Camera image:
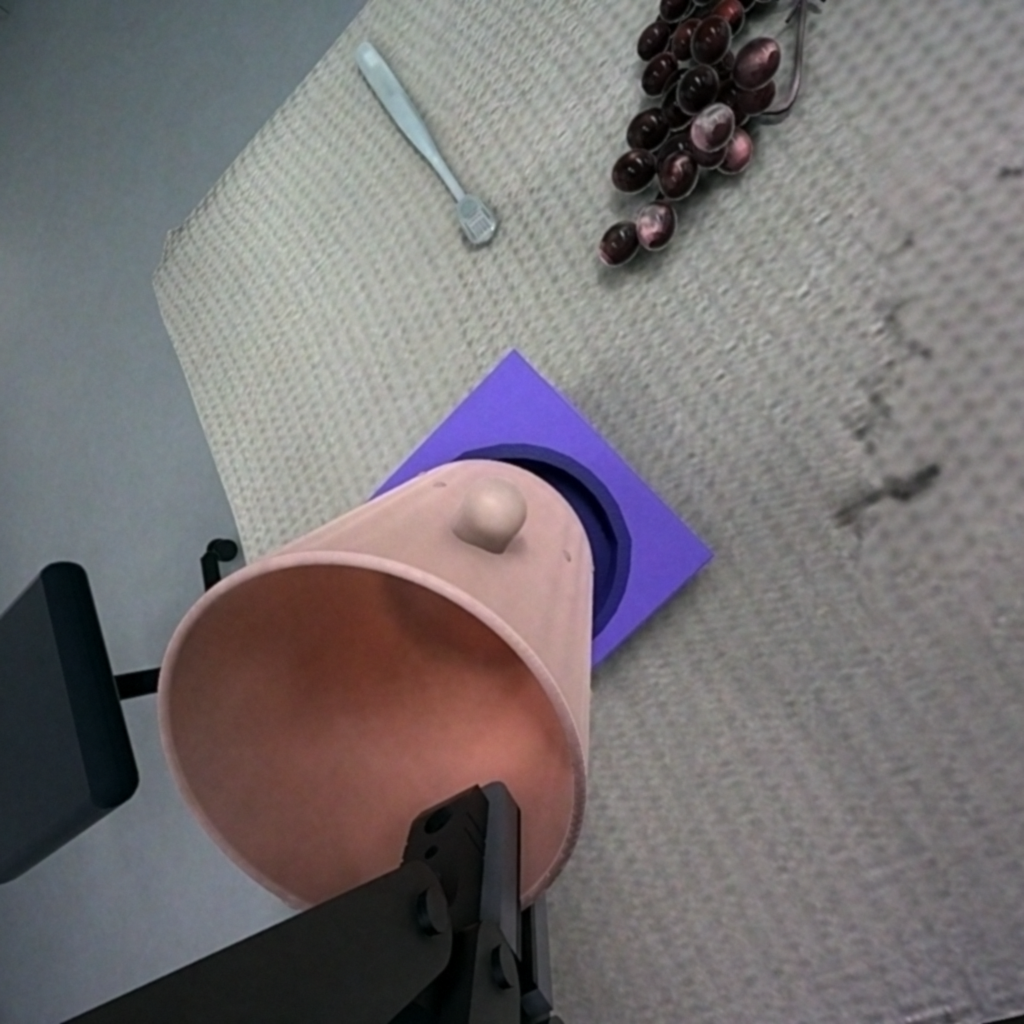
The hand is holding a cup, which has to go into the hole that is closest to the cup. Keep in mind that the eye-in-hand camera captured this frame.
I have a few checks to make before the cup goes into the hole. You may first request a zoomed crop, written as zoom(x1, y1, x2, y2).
zoom(140, 360, 730, 950)
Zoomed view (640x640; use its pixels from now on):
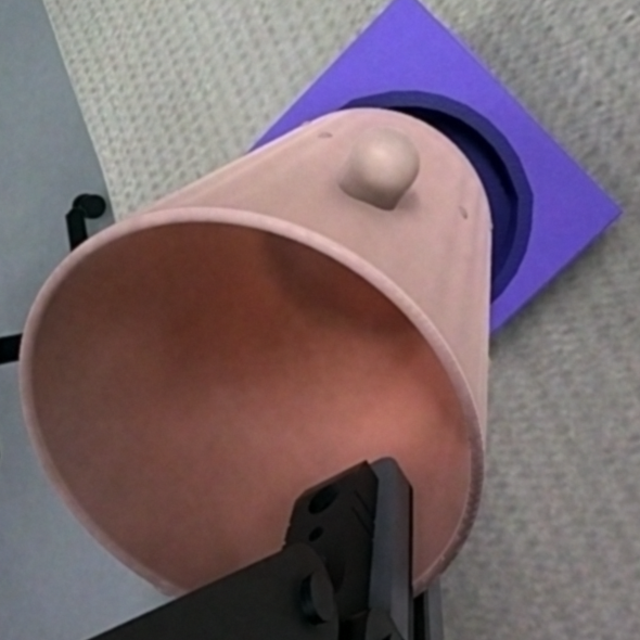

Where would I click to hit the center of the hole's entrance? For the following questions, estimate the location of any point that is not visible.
[406, 216]

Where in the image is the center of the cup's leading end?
[372, 222]

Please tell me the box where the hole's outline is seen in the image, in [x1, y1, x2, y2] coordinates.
[294, 105, 518, 322]

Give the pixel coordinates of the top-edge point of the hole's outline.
[407, 103]

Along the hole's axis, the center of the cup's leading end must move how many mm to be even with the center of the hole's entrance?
Hard to tell when looking along the axis: about 19 to 41 mm. A side view would settle it.

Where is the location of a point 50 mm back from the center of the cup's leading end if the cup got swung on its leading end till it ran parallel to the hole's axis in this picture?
[364, 276]

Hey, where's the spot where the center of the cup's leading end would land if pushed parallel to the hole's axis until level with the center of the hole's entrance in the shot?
[375, 206]

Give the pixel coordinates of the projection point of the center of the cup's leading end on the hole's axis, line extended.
[408, 234]

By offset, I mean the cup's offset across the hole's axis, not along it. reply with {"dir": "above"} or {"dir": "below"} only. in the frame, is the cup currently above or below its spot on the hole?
{"dir": "above"}

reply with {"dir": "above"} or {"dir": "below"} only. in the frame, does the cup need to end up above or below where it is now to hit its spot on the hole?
{"dir": "below"}

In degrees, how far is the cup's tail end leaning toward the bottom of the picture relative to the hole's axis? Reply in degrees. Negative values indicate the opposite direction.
7

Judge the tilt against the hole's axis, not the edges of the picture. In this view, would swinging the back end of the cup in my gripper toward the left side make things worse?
Yes

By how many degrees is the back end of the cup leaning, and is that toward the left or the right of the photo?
11°, toward the left.
